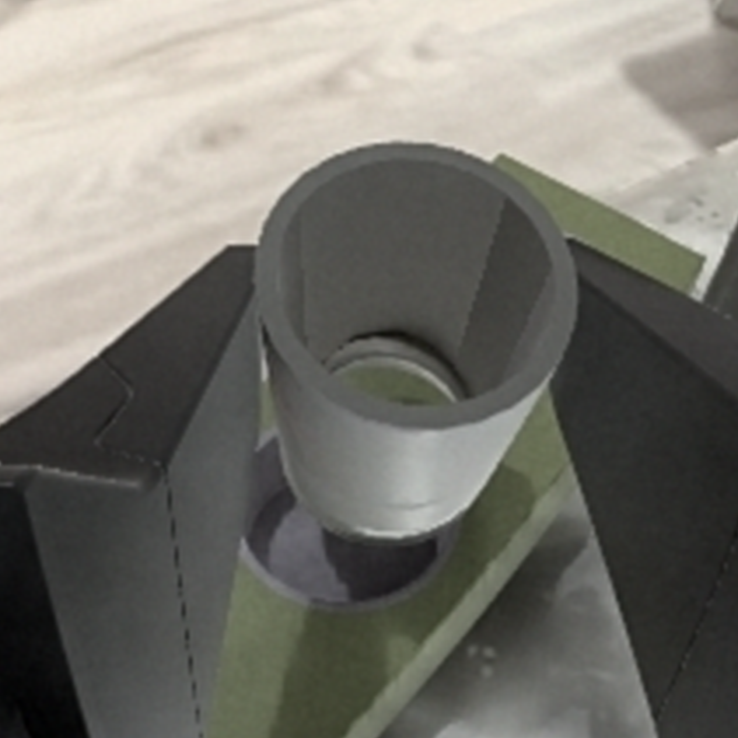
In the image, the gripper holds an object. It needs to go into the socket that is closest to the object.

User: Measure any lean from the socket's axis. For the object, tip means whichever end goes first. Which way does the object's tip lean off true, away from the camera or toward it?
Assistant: Away
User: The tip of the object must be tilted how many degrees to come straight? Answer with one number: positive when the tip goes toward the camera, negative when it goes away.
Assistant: +14°
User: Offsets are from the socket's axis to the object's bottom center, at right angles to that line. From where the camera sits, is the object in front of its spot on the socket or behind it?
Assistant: behind
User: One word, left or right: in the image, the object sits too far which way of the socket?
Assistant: right
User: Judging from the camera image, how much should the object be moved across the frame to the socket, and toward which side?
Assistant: 6 mm toward the left
